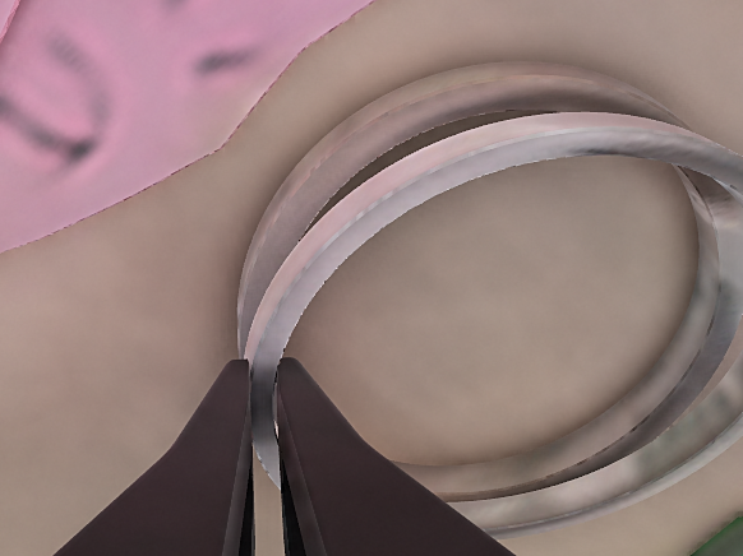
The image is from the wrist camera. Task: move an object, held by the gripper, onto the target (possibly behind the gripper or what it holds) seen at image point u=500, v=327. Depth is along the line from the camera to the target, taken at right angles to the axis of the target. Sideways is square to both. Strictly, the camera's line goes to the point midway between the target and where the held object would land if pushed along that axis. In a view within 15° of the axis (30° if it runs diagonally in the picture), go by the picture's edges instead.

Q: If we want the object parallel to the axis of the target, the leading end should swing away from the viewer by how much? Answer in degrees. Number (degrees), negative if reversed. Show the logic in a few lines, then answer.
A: If it were straight, the object would be seen about 43° from end-on
It's seen about 48° from end-on
Its tail end leans 48 - 43 = 5° away from the viewer, so its leading end points toward the viewer
Answer: 5
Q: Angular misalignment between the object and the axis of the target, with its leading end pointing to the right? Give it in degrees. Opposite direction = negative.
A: 7
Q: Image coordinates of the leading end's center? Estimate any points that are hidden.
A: (509, 353)
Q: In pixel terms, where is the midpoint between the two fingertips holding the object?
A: (263, 391)
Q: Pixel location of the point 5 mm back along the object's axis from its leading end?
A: (520, 376)
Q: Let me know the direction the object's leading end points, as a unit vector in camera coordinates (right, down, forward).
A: [-0.06, -0.51, 0.86]
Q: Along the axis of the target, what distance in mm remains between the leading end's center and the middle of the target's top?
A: 7.0 mm
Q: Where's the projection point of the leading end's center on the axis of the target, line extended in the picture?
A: (519, 352)
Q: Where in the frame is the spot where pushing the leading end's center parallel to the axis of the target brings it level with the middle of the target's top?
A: (491, 328)
